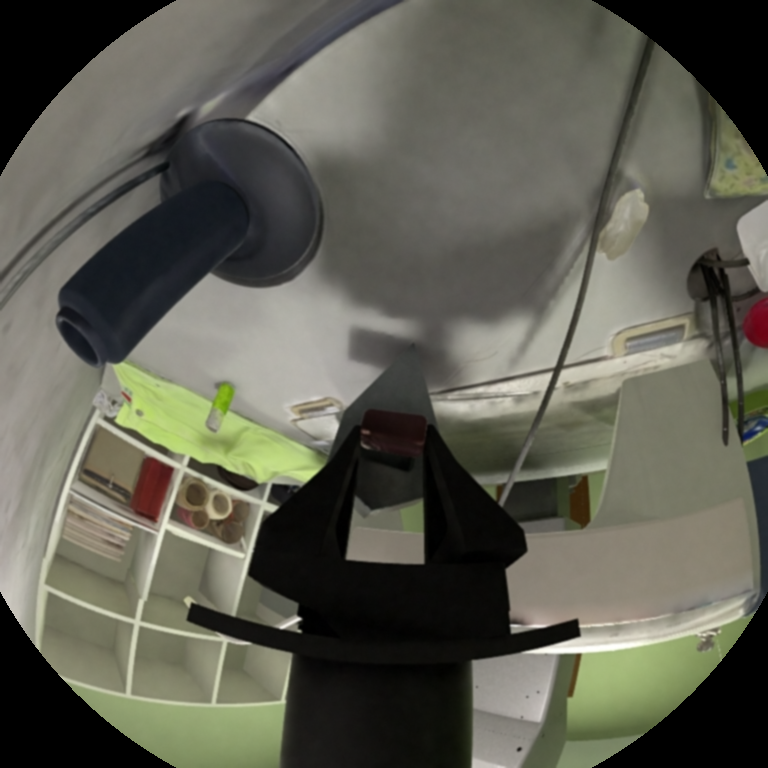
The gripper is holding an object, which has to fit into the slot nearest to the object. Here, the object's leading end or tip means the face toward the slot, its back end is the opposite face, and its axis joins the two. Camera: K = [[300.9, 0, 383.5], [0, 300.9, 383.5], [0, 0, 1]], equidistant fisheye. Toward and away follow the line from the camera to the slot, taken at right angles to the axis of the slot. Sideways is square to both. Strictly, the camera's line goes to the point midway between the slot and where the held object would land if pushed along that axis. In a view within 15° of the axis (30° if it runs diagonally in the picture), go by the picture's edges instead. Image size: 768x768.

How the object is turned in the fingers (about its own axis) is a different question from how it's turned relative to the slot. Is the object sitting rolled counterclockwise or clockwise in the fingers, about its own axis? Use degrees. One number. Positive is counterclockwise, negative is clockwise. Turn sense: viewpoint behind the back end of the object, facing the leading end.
-9
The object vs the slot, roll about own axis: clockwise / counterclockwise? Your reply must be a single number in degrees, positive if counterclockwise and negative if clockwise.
+1
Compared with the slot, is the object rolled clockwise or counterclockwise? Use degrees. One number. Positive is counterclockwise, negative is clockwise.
+1
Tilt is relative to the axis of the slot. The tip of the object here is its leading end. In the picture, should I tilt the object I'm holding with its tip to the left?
Yes
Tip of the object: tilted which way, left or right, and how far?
15° to the right
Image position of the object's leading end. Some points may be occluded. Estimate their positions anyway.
[392, 441]
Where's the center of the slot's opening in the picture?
[386, 452]
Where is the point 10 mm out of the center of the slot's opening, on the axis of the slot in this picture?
[390, 446]
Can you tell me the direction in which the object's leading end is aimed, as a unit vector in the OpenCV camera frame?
[0.11, 0.55, 0.83]
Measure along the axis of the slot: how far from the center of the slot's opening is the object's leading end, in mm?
16.4 mm
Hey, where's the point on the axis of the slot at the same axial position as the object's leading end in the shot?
[392, 442]
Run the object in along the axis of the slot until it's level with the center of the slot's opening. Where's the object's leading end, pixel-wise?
[387, 451]
